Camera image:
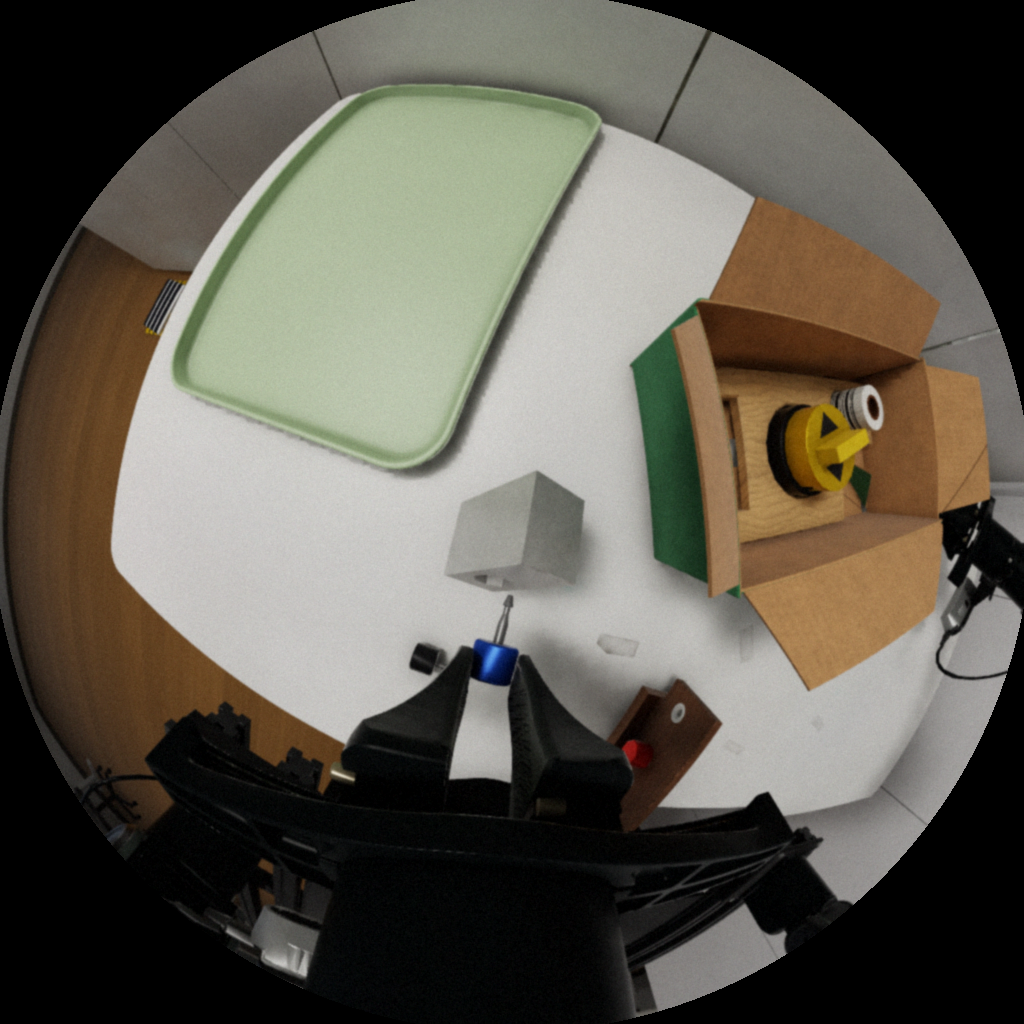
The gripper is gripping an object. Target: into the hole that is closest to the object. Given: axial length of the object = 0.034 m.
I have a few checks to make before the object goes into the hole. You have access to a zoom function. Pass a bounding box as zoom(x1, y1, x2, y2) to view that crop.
zoom(460, 550, 610, 700)
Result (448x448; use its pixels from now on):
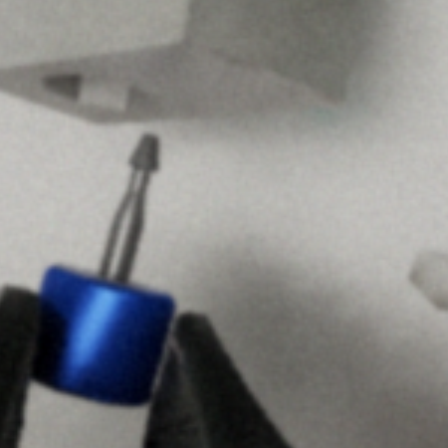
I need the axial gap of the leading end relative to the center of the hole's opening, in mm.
5.0
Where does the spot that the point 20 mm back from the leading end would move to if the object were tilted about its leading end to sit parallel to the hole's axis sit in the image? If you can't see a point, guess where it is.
(124, 285)
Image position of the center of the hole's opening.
(101, 93)
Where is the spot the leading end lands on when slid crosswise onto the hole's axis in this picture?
(94, 129)
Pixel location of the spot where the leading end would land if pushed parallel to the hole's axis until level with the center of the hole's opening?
(158, 97)
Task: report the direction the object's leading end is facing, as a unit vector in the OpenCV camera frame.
[0.25, -0.92, 0.30]
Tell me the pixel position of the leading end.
(151, 134)
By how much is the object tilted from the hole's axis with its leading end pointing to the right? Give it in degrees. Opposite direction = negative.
+4
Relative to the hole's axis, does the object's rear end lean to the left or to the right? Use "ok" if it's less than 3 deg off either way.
Left
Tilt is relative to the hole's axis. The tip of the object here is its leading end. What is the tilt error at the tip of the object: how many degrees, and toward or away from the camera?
6° toward the camera
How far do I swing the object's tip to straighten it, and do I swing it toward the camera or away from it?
6°, away from the camera
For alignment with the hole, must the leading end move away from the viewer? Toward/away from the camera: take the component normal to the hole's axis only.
Yes
